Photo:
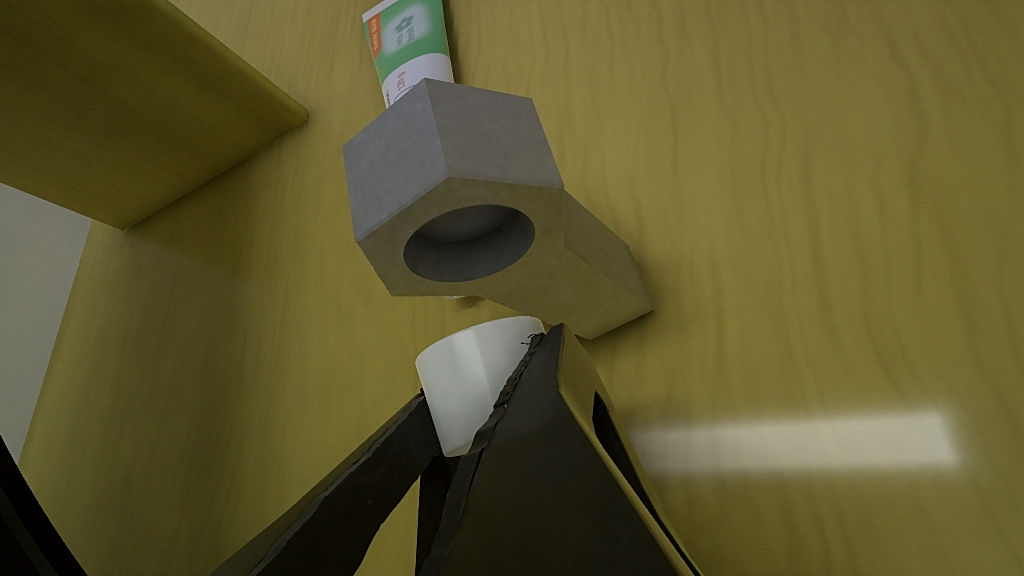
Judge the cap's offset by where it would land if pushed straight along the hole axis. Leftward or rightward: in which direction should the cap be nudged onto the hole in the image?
Rightward
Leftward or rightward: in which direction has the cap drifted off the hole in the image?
Leftward
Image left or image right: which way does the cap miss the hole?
Image left
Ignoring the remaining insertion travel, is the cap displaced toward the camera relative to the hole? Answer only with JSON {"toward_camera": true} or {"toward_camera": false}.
{"toward_camera": false}
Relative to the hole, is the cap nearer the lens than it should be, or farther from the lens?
Farther
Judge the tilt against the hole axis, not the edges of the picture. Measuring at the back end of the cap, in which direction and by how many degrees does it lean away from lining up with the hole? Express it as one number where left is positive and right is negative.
-4°
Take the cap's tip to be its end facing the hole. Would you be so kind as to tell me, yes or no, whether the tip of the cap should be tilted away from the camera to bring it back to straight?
Yes
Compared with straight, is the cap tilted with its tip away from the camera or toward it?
It's tilted with its tip toward the camera.
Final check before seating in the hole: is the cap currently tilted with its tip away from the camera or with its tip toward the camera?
It is tilted with its tip 8° toward the camera.
